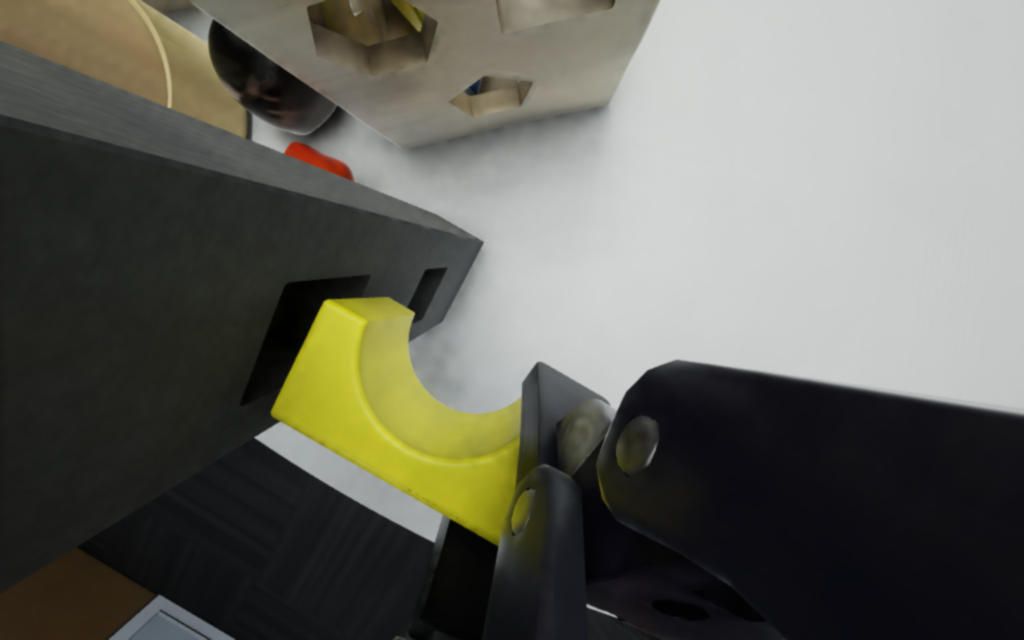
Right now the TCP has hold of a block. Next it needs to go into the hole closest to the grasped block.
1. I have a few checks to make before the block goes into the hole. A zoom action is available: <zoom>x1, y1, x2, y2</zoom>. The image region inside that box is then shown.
<zoom>150, 120, 610, 580</zoom>
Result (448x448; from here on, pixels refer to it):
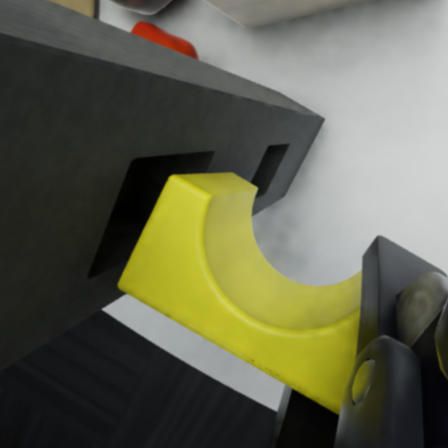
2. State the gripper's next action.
Turn the block 6° counterclockwise, as seen from its back end. Then push it straight in.
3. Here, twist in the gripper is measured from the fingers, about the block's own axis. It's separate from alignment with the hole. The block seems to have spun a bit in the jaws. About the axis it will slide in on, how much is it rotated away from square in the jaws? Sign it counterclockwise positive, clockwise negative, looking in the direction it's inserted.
-12°
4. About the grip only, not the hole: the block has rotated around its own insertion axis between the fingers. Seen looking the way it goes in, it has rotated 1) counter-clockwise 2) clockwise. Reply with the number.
2
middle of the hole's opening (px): (160, 207)
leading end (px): (181, 220)
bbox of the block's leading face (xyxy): [110, 170, 232, 290]
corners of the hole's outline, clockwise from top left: (132, 158), (217, 150), (177, 237), (82, 283)
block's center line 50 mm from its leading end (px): (347, 314)
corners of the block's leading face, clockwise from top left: (168, 172), (232, 170), (190, 252), (110, 290)
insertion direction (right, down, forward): [-0.87, -0.50, 0.00]
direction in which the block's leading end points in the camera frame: [-0.87, -0.49, 0.01]
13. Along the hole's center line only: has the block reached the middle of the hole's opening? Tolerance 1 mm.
no
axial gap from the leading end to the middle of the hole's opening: 6 mm
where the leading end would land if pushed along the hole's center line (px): (160, 208)
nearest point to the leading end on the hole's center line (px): (181, 219)
